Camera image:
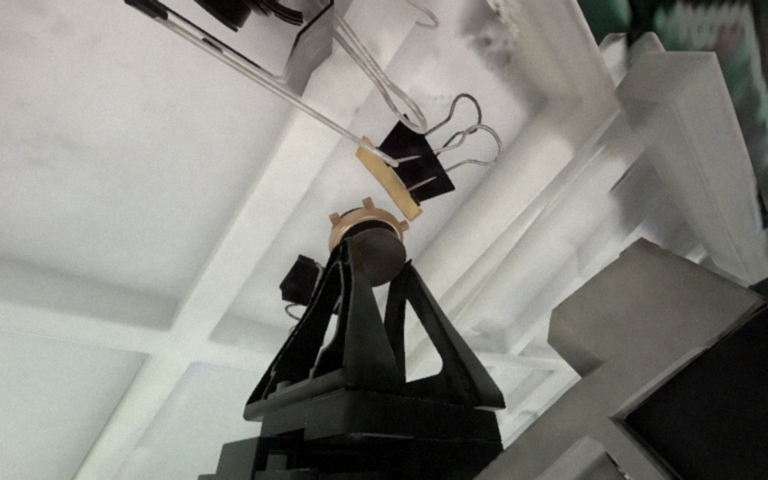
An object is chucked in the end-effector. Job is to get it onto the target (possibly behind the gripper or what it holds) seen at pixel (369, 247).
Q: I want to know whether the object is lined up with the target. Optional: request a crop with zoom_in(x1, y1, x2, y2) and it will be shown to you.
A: zoom_in(290, 160, 430, 300)
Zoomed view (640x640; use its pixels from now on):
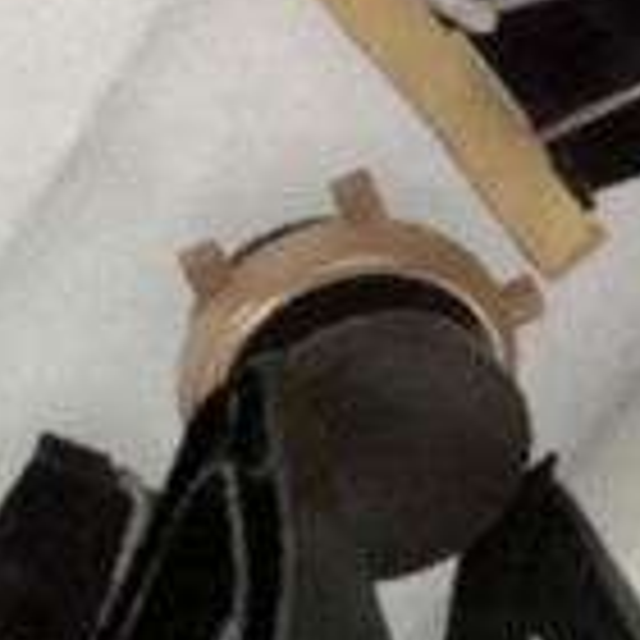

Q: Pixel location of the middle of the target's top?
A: [362, 401]

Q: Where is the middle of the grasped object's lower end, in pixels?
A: [375, 435]

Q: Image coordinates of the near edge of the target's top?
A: [301, 271]

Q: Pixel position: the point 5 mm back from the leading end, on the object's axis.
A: [387, 461]

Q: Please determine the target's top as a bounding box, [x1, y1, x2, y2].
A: [195, 254, 517, 532]

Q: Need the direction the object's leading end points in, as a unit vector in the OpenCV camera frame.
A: [-0.30, -0.54, 0.79]

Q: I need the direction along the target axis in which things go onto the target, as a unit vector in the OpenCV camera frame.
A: [-0.30, -0.53, 0.79]

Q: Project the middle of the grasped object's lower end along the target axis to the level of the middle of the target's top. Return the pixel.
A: [366, 416]

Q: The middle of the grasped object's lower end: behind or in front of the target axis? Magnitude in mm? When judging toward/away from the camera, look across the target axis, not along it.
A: 2.3 mm behind

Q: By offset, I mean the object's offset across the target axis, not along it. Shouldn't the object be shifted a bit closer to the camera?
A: Yes

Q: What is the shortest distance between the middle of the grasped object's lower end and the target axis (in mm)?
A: 2.3
